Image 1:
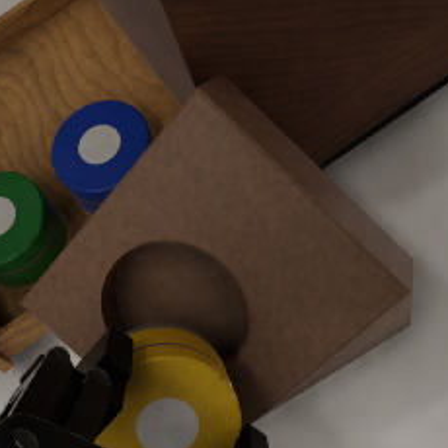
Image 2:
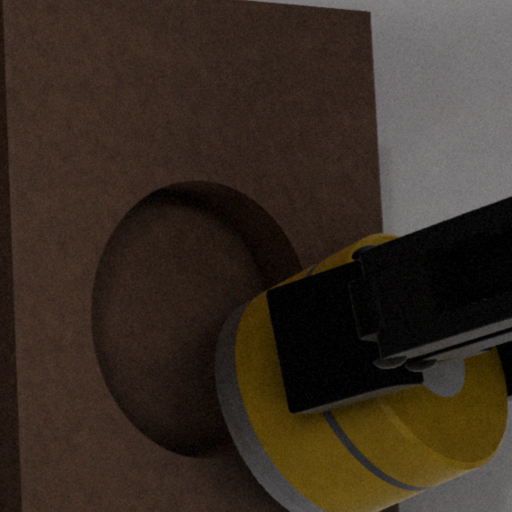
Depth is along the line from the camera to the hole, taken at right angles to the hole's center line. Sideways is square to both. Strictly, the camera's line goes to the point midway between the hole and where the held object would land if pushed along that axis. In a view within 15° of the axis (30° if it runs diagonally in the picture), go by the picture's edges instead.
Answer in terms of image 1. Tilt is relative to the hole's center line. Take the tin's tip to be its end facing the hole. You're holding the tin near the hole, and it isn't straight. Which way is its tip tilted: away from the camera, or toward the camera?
away
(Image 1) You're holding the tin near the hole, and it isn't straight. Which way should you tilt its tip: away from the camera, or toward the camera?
toward
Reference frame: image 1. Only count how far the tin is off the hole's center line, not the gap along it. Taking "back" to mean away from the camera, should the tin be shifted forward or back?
forward
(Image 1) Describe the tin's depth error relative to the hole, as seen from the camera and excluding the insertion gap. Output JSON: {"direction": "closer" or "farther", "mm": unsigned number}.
{"direction": "farther", "mm": 16.8}
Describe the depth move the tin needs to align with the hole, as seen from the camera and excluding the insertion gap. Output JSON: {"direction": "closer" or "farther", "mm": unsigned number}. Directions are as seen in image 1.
{"direction": "closer", "mm": 16.8}
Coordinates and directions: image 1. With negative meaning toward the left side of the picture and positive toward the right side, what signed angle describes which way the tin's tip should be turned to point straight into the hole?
+15°
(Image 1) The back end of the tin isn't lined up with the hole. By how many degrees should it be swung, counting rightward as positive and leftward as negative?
-15°
